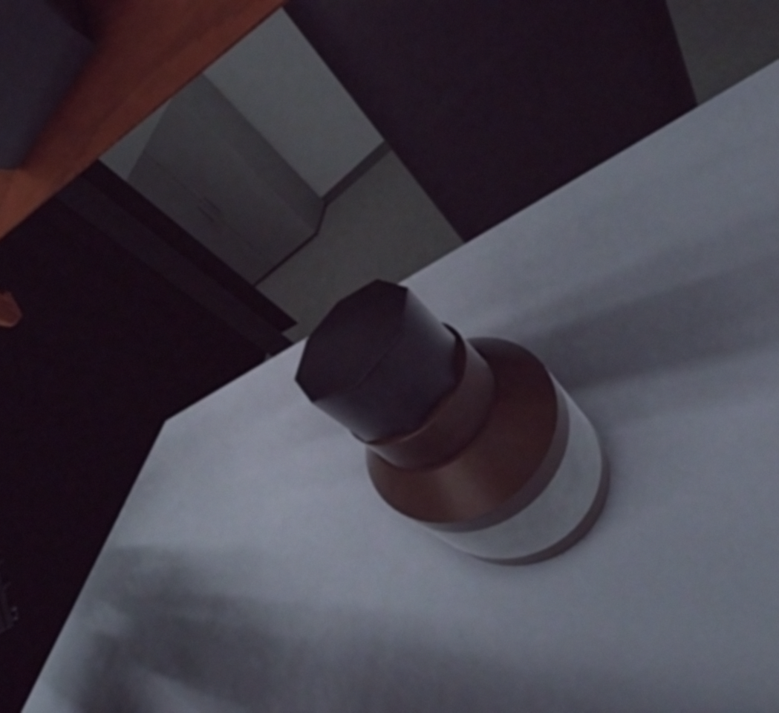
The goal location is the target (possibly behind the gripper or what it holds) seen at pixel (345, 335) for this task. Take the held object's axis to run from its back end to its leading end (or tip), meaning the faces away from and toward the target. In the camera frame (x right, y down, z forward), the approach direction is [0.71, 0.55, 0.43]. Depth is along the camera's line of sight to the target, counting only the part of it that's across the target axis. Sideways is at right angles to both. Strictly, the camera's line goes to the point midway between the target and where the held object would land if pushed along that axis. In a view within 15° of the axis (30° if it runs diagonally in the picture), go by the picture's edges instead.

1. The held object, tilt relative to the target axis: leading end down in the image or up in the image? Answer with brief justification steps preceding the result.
Leading end at (210, 219)
20 mm back along its center line: (105, 97)
If it were straight, that would be at (94, 118)
The difference has a component of 23.0 px up in the image
At about 7.45 px/mm, that's 23.0 / 7.45 = 3.1 mm
Its back end leans asin(3.1 / 20) = 9° that way, so its leading end points down in the image
Final answer: Down
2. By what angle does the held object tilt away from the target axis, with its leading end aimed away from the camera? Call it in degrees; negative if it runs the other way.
14
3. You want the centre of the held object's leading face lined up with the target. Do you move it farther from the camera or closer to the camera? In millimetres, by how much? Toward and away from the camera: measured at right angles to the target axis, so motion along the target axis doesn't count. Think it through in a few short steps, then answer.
Leading end at (210, 219), target at (345, 335)
Gap along the axis ≈ 35.5 mm
Pushed straight on, it lands at (351, 341)
Its miss has a component of 8.5 px closer to the camera
Scale that way ≈ 2.32 px/mm
Offset = 8.5 / 2.32 = 3.7 mm
Final answer: 3.7 mm farther
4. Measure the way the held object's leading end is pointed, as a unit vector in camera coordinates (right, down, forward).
[0.52, 0.56, 0.65]
